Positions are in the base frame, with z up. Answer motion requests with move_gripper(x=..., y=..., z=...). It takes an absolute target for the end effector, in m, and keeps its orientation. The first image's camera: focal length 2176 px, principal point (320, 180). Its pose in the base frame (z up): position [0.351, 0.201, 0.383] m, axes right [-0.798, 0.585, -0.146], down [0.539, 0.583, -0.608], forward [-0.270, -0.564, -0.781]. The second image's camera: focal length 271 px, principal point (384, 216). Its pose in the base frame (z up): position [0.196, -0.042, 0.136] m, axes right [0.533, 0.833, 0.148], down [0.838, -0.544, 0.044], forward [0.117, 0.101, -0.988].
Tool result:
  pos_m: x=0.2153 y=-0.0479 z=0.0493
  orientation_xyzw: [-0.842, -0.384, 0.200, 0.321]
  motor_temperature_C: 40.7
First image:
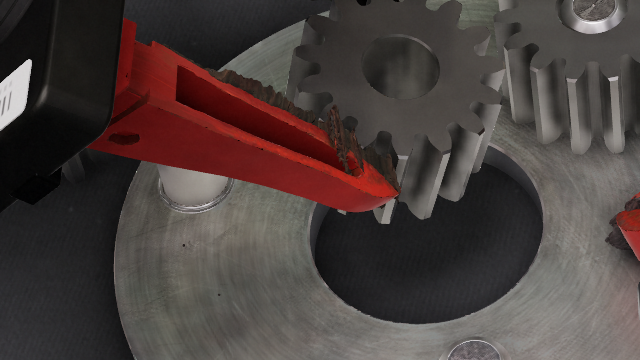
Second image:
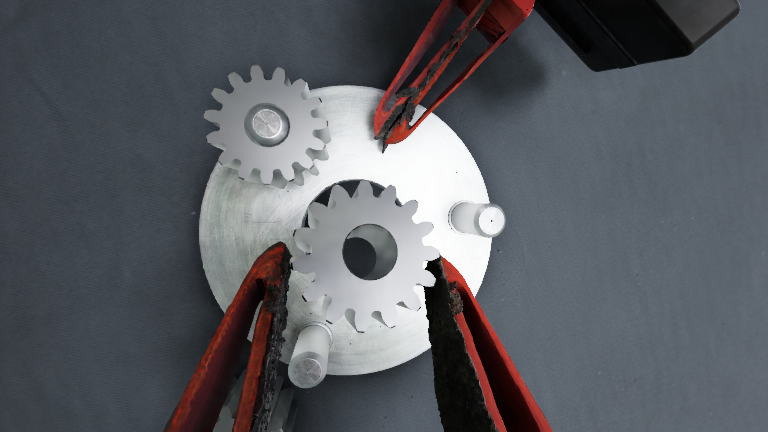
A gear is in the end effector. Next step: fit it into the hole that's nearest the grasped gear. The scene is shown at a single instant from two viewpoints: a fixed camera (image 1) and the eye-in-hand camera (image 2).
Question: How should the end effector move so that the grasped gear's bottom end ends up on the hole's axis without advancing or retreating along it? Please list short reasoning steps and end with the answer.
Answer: Now at x=0.2153 y=-0.0479 z=0.0493
Move by x=-0.0038 y=0.0046 z=0.0000
x: 0.2153 - 0.0038 = 0.2115
y: -0.0479 + 0.0046 = -0.0433
z: 0.0493 + 0.0000 = 0.0493
So: move_gripper(x=0.2115, y=-0.0433, z=0.0493)
